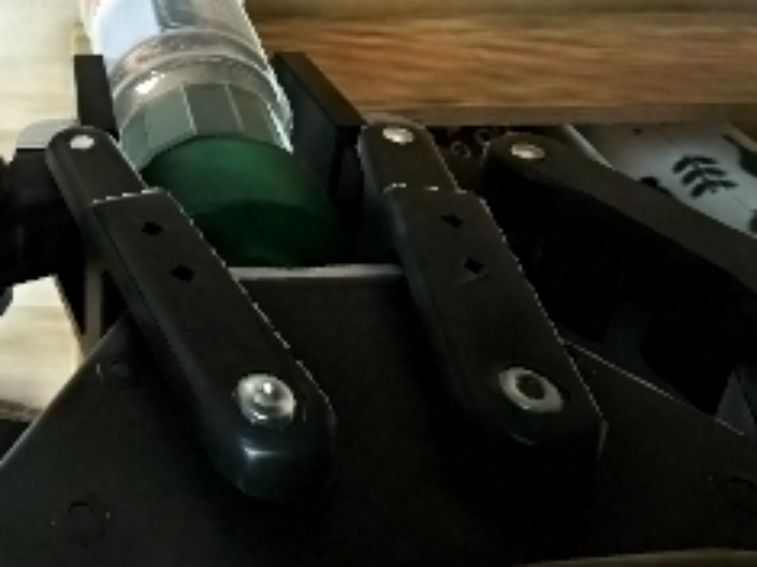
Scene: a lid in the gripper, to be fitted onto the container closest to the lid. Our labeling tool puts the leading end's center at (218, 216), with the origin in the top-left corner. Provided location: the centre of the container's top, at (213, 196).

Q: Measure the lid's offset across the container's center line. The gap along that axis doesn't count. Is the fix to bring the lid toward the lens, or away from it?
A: Toward the lens, 2.3 mm.

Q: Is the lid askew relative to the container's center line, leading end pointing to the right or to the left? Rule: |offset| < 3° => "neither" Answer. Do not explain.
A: neither

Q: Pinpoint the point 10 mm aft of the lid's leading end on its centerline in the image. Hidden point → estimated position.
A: (229, 258)

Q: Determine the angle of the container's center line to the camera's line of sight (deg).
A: 46°

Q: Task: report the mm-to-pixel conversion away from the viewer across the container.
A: 3.8

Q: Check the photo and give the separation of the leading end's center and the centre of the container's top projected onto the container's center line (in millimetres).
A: 2.9 mm

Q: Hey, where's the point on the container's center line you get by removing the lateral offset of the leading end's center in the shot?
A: (216, 207)

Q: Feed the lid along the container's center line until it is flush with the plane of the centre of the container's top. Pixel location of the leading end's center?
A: (215, 204)

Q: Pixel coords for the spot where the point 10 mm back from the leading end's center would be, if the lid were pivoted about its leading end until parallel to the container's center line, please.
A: (230, 258)
